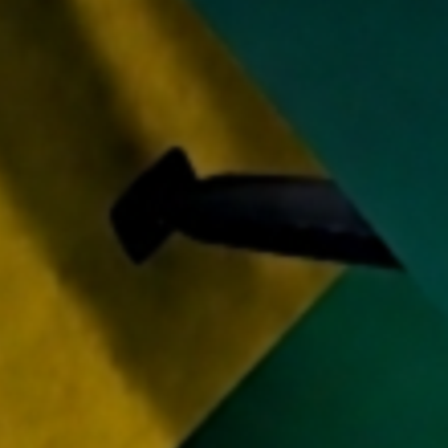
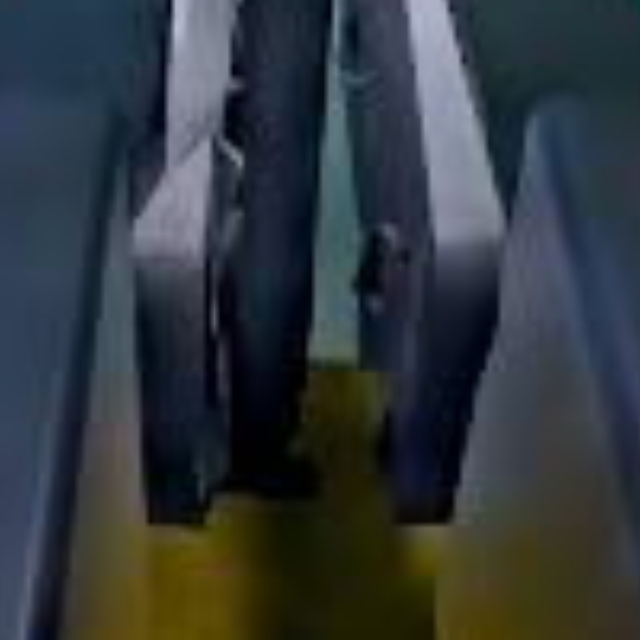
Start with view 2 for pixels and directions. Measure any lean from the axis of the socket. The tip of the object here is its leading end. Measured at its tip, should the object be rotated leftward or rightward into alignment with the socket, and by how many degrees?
Leftward, 5°

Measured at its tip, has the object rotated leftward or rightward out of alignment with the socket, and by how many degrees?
Rightward, 5°

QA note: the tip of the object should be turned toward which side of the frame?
Left
